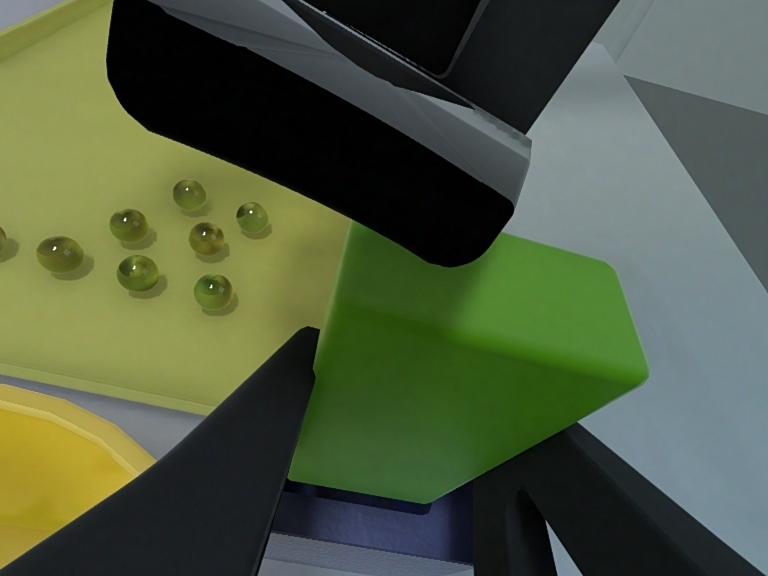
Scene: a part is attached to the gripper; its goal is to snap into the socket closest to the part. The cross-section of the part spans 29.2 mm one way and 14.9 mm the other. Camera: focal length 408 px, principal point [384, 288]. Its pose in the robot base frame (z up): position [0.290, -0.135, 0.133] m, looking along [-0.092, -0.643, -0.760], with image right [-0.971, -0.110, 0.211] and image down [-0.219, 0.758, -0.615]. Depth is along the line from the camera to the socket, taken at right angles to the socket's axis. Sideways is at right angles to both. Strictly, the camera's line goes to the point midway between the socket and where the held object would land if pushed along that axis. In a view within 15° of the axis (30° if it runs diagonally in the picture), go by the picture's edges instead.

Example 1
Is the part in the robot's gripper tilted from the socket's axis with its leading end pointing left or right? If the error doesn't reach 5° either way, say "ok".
ok
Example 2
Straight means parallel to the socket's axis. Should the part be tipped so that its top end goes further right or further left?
left
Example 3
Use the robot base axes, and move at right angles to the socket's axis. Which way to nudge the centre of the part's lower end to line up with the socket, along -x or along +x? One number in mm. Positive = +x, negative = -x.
-0.2
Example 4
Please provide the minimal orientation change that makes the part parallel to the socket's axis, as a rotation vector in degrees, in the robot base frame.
[1, 3, 0]
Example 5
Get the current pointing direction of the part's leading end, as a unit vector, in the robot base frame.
[0.05, -0.01, -1.00]
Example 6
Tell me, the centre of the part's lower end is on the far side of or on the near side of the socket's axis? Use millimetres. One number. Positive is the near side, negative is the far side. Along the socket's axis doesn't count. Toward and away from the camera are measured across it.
+0.1
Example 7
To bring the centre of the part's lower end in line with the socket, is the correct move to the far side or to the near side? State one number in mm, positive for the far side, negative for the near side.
+0.1
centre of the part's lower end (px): [362, 454]
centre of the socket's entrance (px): [360, 459]
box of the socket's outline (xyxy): [274, 406, 433, 517]
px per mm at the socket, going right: 4.9
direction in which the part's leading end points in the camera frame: [-0.26, 0.59, 0.76]
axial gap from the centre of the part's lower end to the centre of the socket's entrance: 3.4 mm
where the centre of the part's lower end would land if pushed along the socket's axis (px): [359, 459]
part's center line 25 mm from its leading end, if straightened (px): [390, 404]
